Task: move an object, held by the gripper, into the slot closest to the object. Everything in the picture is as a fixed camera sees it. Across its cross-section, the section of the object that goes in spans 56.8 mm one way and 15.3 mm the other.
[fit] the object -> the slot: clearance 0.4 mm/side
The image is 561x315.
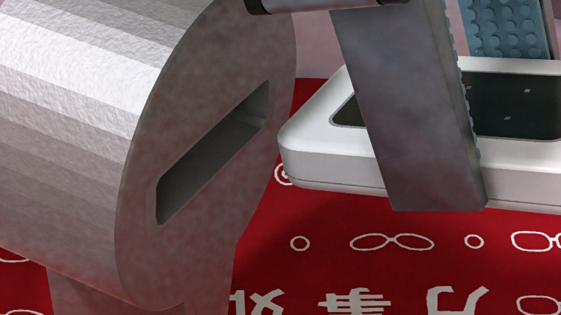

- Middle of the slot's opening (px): (215, 149)
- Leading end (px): (314, 115)
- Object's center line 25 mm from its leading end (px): (395, 121)
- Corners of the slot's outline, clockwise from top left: (155, 180), (270, 75), (267, 123), (155, 231)
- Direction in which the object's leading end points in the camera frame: [-0.86, -0.08, 0.50]
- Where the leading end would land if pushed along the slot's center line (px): (270, 99)
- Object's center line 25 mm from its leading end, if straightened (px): (395, 144)
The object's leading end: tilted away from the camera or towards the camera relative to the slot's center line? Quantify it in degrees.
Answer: 10° away
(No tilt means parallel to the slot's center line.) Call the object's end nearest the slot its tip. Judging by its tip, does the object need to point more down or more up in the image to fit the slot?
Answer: up
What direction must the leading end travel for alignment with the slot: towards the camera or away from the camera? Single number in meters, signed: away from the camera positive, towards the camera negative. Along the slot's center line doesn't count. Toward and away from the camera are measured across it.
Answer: -0.0239
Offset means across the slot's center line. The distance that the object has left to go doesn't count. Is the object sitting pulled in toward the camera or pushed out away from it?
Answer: Pushed out away from the camera, 23.9 mm.
